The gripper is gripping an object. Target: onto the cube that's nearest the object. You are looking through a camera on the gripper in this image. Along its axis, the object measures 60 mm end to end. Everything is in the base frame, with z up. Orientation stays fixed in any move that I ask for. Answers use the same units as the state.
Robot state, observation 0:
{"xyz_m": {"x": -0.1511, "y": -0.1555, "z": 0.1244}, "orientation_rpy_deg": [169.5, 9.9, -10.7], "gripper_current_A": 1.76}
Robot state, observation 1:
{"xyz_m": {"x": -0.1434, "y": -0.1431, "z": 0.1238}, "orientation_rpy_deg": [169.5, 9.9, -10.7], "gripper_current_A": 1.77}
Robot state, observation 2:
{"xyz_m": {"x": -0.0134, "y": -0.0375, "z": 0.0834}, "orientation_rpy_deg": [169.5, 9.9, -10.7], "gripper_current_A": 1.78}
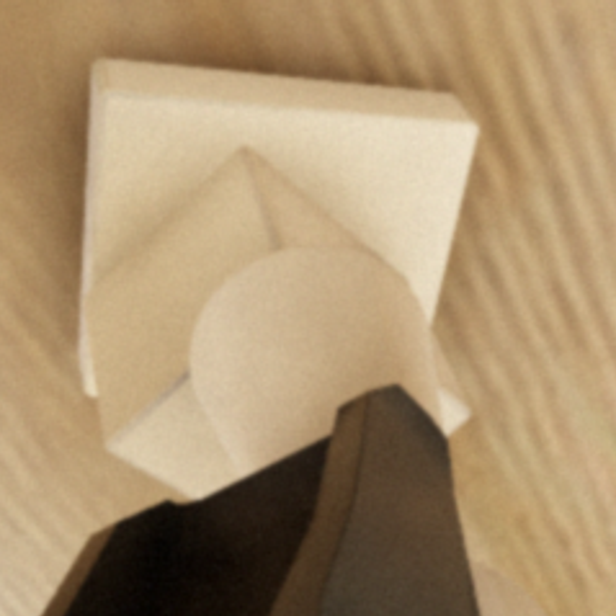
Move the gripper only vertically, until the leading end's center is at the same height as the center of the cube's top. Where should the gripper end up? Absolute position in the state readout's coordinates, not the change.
{"x": -0.0134, "y": -0.0375, "z": 0.0768}
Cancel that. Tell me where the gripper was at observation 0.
{"x": -0.1511, "y": -0.1555, "z": 0.1244}
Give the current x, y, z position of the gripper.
{"x": -0.0134, "y": -0.0375, "z": 0.0834}
